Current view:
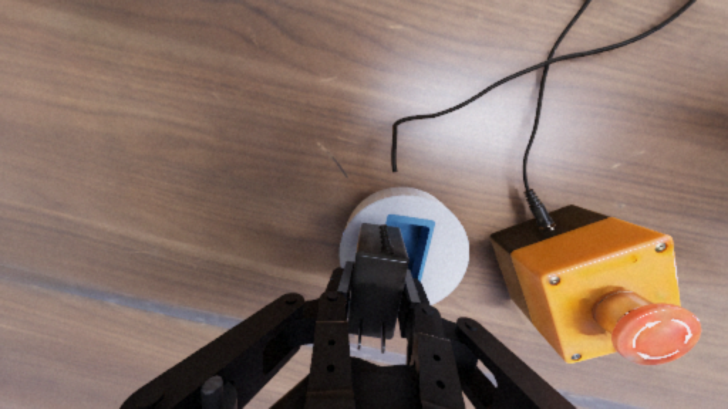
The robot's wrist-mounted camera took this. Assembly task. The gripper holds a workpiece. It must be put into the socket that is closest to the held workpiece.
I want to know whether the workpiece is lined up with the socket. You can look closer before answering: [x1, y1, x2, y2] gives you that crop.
[260, 140, 460, 340]
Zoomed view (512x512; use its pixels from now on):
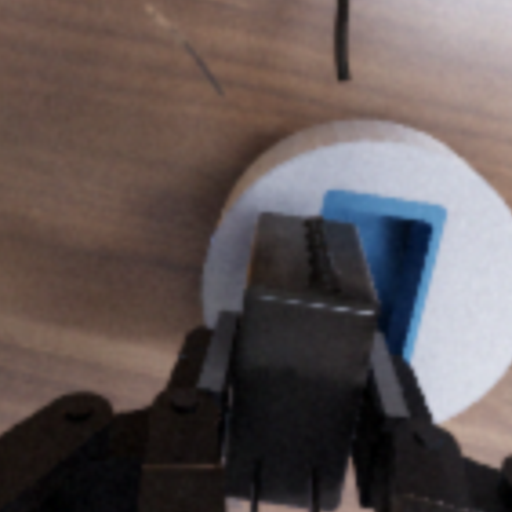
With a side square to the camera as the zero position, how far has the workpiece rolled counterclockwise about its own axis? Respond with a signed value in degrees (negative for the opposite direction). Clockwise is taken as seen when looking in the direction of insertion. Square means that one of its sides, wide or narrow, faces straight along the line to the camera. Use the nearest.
-8
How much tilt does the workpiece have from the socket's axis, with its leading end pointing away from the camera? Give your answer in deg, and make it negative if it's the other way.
-1
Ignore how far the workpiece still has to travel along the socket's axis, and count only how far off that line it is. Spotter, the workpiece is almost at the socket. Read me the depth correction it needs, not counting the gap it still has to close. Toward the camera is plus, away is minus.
-4.8 mm
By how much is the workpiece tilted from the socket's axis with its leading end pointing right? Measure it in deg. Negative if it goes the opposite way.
0
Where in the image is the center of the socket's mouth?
(364, 302)
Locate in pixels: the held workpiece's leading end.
(294, 301)
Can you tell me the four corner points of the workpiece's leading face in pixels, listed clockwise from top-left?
(258, 208), (357, 221), (327, 386), (237, 374)
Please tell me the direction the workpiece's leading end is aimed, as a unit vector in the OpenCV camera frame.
[0.05, -0.29, 0.96]
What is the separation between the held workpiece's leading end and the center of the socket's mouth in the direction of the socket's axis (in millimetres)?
4.5
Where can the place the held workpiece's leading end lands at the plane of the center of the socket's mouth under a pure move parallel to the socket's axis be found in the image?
(295, 294)
